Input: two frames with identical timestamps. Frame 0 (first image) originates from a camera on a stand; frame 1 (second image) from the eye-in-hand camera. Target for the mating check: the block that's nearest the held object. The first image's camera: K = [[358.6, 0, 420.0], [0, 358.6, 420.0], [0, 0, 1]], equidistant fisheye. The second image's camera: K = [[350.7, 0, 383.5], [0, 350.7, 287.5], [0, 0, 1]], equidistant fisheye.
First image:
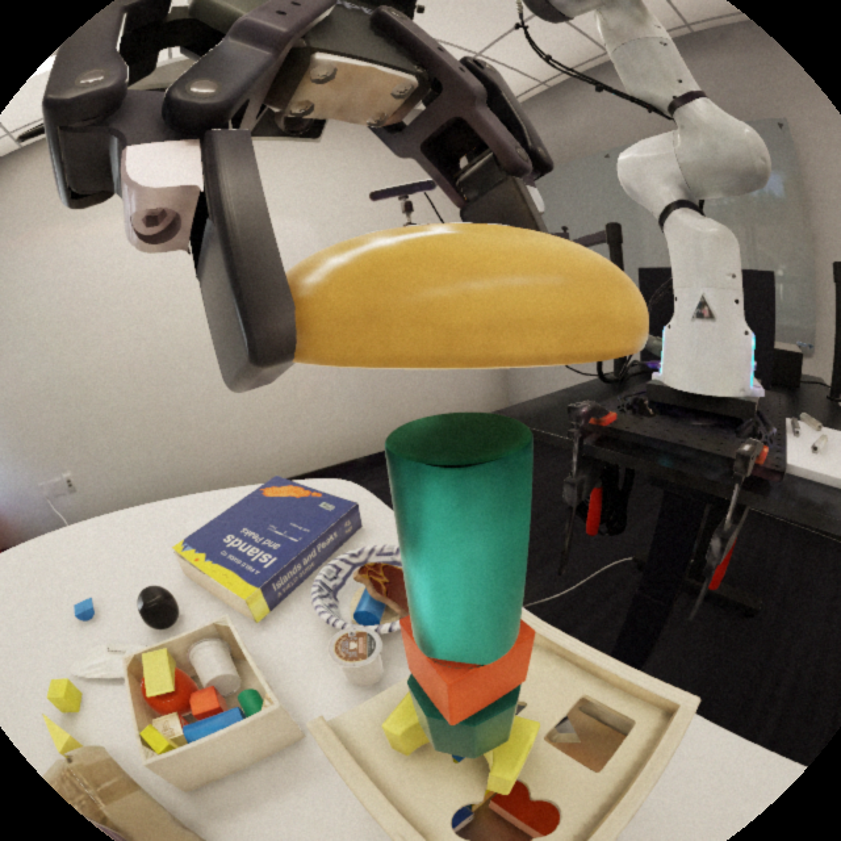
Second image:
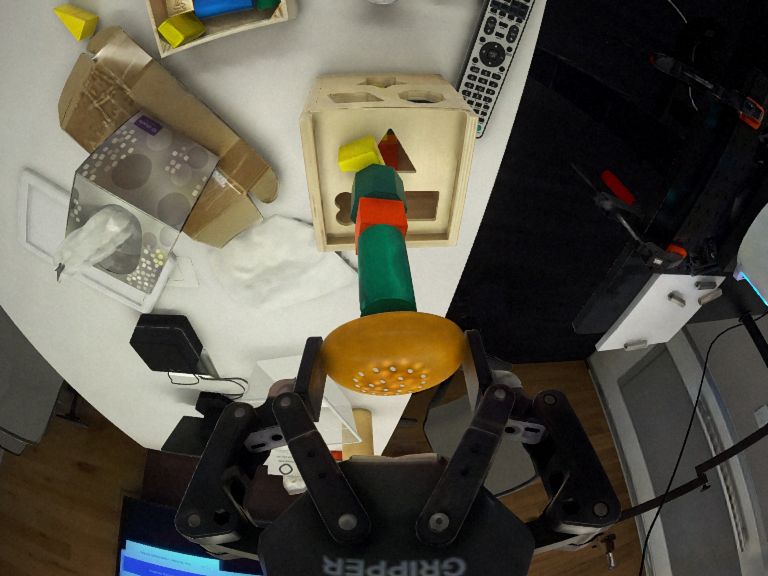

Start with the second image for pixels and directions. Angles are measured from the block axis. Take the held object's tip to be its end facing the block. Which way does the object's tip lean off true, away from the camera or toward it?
Toward
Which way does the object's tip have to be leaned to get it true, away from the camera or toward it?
Away
